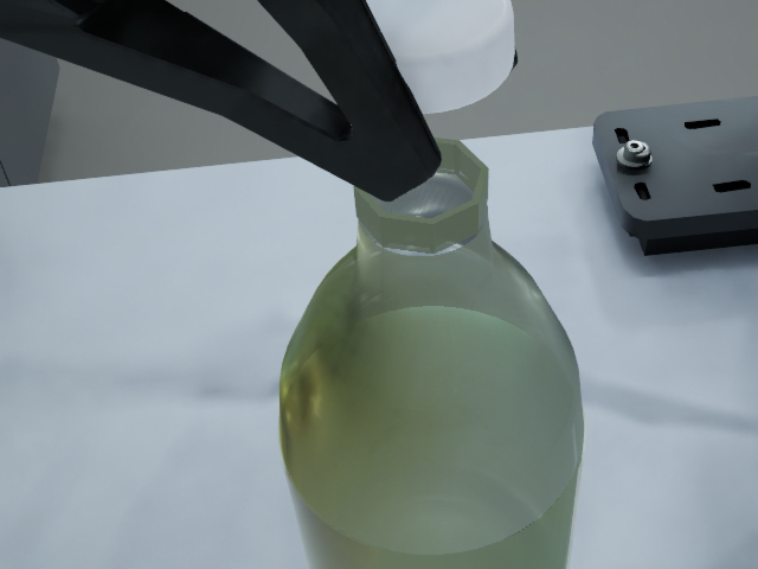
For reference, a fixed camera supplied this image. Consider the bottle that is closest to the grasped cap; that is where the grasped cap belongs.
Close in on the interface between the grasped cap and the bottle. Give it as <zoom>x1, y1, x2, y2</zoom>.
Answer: <zoom>240, 0, 570, 330</zoom>
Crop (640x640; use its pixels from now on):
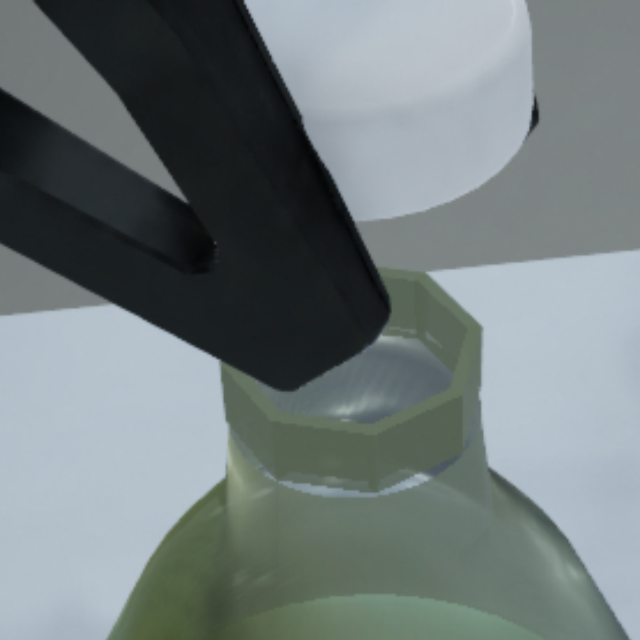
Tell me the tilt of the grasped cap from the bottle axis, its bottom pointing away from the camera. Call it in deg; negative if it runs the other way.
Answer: -2
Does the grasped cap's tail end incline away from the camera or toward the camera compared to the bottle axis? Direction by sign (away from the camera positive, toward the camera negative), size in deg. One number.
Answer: 2
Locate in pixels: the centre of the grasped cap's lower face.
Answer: [364, 128]
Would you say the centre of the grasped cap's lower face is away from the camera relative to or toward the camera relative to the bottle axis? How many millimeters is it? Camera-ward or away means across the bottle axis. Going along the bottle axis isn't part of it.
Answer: 7 mm away
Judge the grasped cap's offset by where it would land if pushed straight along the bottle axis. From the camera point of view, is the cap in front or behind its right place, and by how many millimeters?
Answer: Behind, 7 mm
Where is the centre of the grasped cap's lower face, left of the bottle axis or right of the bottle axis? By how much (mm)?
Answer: 2 mm right
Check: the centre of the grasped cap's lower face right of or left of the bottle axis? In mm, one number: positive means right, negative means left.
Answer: 2
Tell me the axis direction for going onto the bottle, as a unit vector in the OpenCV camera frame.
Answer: [0.06, 0.68, 0.73]
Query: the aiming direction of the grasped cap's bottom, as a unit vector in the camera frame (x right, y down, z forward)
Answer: [0.11, 0.70, 0.70]
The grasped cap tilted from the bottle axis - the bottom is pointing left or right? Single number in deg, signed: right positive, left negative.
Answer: 3
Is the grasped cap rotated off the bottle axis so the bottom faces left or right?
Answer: Right
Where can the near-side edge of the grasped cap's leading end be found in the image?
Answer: [368, 229]
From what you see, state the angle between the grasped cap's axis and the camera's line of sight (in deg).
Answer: 56
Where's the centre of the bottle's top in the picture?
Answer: [352, 344]
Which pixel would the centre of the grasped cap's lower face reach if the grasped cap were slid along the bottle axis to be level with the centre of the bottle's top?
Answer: [370, 295]
